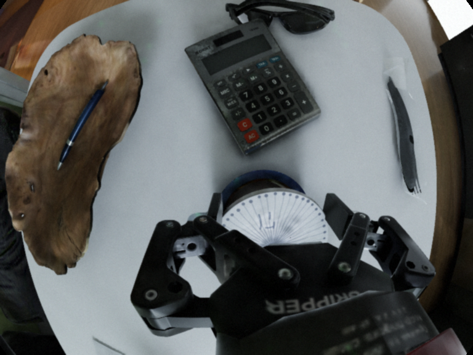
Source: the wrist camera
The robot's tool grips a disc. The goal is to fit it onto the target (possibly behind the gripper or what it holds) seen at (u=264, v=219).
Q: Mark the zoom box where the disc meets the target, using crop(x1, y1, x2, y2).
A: crop(150, 145, 360, 355)
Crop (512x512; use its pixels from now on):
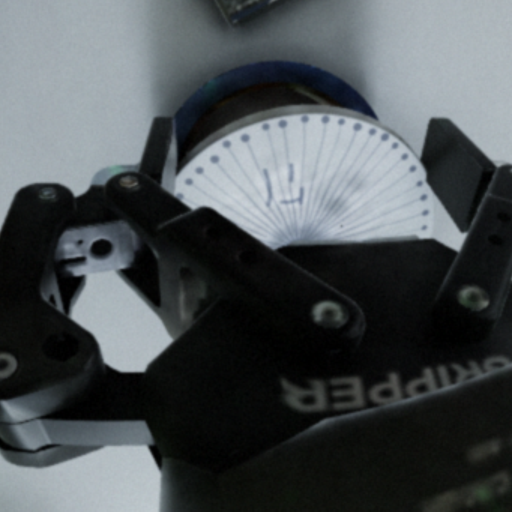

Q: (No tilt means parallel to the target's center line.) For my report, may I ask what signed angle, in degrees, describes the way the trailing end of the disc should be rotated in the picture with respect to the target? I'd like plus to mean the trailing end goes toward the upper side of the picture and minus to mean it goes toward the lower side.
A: +20°
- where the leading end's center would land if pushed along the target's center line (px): (286, 218)

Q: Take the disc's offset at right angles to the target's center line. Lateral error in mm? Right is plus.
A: 4.2 mm
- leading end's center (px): (295, 233)

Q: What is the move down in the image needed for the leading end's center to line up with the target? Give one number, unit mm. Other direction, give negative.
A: -15.6
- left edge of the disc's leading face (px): (154, 234)
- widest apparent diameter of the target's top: 240 px
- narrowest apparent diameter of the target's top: 228 px
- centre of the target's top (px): (277, 180)
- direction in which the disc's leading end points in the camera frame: [0.00, -0.33, 0.94]
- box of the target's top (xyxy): [155, 60, 392, 291]

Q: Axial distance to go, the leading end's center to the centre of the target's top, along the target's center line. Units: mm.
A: Hard to tell from nearly end-on: about 14 to 35 mm. A side view would help.
